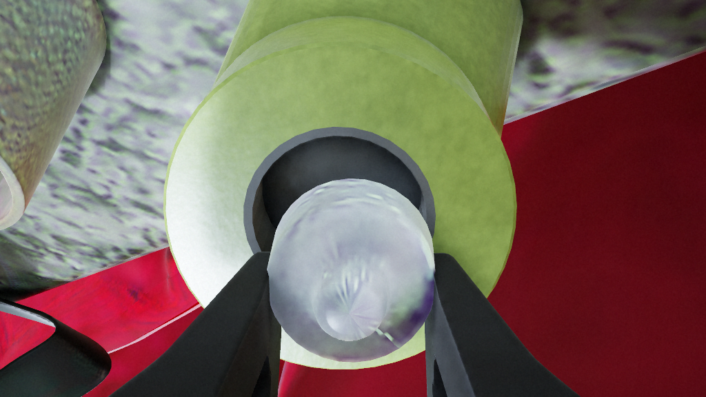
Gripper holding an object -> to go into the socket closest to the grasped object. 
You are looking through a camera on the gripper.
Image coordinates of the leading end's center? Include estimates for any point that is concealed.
[353, 253]

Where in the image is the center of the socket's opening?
[339, 219]

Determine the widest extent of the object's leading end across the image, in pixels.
160 px

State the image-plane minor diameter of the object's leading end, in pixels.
149 px

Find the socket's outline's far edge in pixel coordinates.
[334, 297]

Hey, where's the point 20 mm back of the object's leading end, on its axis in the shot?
[349, 310]

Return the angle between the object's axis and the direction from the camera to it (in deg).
20.0 deg

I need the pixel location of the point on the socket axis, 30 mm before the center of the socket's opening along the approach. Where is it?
[330, 312]

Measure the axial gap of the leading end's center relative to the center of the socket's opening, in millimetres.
12.3 mm

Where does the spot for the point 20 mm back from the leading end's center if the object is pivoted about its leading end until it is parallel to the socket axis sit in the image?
[349, 322]

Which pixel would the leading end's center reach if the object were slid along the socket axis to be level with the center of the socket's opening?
[354, 220]

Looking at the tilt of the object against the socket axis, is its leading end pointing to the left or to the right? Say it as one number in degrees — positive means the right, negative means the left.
0.5

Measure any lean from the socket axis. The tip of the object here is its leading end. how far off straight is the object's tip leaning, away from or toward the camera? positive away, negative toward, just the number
+4.7°

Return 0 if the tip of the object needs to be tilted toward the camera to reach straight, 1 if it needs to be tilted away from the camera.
0

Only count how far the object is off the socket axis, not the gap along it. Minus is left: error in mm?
2.4 mm

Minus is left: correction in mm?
-2.4 mm

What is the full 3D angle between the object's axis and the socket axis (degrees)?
4.8 deg
